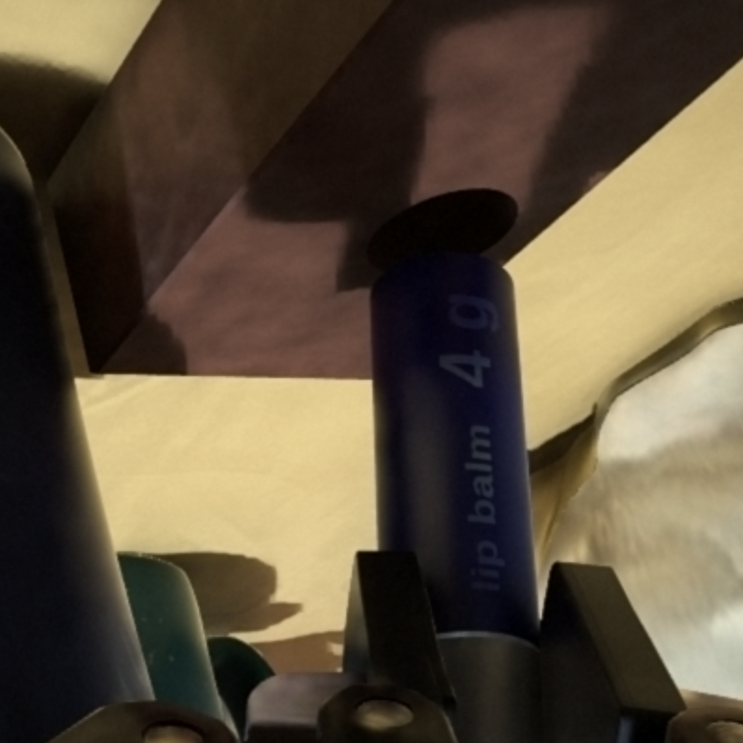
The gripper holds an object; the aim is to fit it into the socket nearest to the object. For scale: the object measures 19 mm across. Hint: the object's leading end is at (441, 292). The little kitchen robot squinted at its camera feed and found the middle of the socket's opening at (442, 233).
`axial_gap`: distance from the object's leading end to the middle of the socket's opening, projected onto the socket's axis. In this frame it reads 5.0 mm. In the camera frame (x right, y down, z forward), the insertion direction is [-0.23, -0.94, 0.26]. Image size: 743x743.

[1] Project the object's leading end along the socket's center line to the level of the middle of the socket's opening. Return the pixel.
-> (431, 259)
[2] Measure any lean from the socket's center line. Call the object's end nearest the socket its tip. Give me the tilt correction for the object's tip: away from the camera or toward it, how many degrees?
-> Toward the camera, 11°
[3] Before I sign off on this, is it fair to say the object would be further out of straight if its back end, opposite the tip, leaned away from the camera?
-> No
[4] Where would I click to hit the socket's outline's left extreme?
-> (367, 259)
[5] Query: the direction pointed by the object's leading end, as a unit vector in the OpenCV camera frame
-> [0.01, -0.92, 0.38]
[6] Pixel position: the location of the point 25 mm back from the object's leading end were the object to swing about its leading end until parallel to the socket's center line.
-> (493, 465)
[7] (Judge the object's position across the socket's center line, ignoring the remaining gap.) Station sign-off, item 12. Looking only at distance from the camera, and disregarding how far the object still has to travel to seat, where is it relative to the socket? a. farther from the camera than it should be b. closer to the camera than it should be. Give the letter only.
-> a
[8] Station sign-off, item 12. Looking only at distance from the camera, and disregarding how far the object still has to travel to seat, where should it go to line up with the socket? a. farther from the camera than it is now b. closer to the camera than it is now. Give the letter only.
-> b
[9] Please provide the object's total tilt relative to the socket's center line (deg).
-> 15
